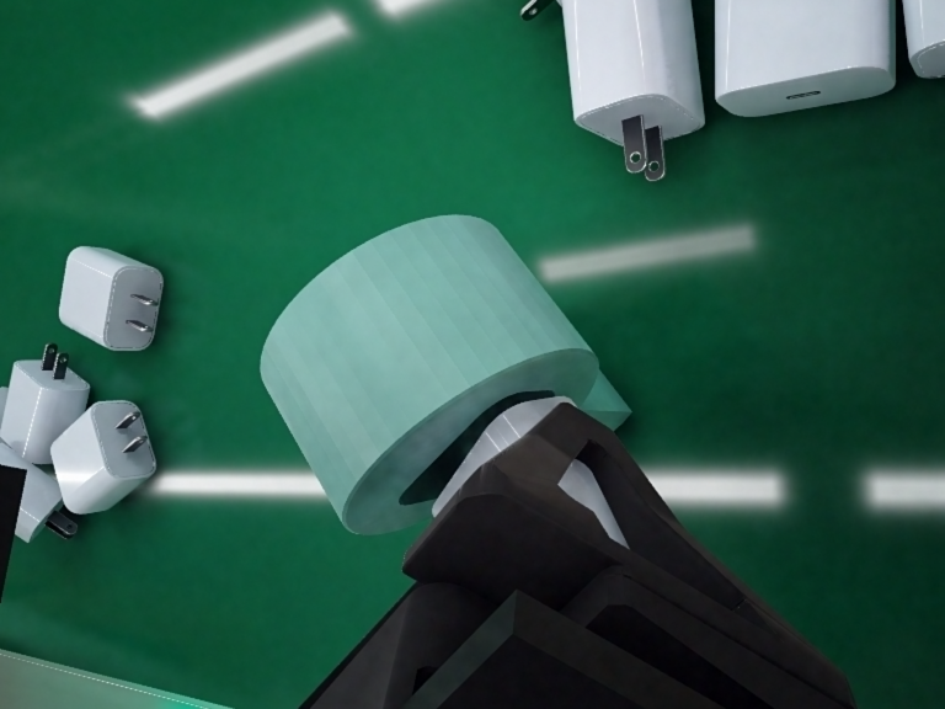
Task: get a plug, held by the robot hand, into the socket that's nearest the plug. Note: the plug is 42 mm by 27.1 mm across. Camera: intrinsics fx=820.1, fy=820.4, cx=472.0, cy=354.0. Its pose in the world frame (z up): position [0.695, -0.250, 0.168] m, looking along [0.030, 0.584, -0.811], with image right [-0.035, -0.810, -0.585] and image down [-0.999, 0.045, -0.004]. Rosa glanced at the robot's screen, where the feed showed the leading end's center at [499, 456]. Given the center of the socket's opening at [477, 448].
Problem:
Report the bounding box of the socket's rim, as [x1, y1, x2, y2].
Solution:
[399, 390, 555, 504]
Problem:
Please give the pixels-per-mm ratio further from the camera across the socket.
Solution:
1.2
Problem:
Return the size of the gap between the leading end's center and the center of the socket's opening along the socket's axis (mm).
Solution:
4.7
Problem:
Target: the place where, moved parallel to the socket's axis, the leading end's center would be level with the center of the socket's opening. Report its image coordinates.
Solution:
[488, 440]
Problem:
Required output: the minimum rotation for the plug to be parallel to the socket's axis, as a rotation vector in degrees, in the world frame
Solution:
[3, -4, -4]
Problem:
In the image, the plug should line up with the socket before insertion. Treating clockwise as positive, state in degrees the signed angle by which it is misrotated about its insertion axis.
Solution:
-11°
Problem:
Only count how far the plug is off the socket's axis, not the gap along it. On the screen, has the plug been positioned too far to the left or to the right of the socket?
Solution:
It has been positioned too far to the right.
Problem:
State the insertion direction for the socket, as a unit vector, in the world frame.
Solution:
[0.78, 0.62, 0.00]
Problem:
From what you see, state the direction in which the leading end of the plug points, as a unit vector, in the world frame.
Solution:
[0.73, 0.67, -0.08]
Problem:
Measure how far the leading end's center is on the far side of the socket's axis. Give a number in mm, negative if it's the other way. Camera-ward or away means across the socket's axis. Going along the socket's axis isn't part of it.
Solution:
-0.5
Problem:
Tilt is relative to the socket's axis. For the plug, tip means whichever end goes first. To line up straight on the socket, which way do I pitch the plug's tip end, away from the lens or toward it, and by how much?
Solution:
Toward the lens, 6°
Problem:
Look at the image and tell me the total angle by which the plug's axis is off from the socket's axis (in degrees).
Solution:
6
